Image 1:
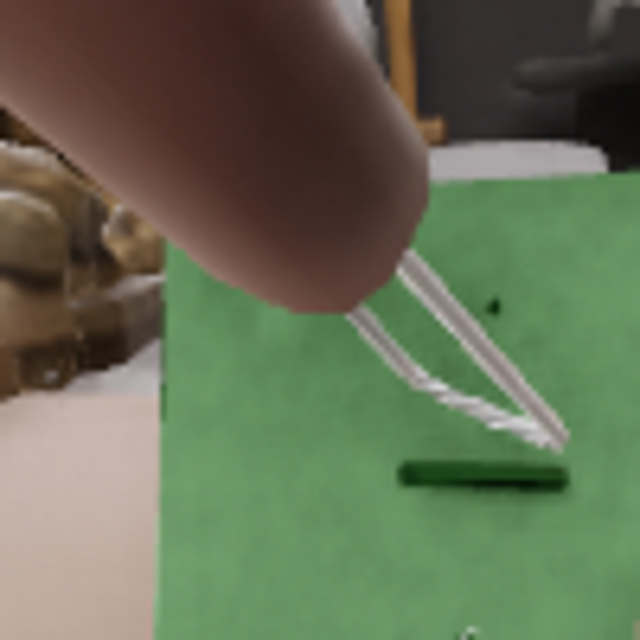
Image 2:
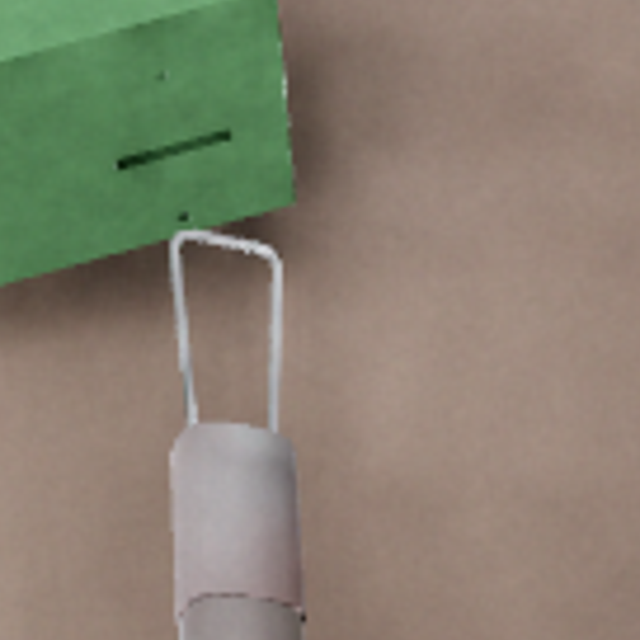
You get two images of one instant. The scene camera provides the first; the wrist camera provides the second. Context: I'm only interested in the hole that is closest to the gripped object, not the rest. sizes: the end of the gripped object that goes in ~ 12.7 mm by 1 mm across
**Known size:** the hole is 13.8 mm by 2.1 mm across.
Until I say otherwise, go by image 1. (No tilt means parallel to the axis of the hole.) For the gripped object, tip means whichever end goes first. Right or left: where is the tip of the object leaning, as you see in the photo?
right
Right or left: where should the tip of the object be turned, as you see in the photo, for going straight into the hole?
left
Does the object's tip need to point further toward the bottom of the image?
No
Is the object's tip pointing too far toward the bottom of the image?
Yes
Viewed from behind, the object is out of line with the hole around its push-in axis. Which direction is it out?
Clockwise
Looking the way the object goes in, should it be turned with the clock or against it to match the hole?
Against it
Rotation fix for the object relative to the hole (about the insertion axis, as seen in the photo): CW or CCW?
CCW
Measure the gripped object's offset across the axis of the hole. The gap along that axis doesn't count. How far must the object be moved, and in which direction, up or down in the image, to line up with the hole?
1.9 mm down
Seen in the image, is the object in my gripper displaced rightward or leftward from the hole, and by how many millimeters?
Rightward, 2.2 mm
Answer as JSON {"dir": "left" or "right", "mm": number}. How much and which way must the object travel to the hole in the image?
{"dir": "left", "mm": 2.2}
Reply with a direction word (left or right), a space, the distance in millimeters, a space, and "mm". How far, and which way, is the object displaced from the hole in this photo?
right 2.2 mm
